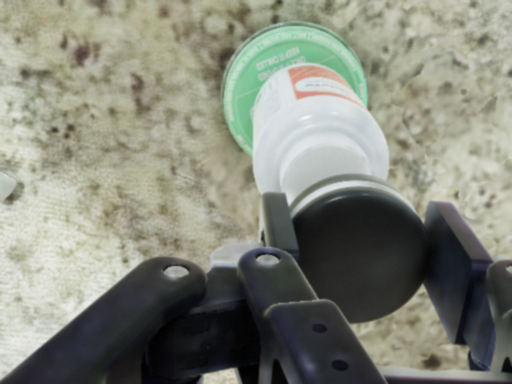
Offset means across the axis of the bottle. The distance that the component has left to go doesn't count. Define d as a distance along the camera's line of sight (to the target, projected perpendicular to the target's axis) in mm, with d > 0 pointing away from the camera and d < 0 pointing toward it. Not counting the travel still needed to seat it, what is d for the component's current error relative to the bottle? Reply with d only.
3.0
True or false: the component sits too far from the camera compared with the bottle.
True
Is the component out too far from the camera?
Yes
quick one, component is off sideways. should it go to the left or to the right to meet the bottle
to the left
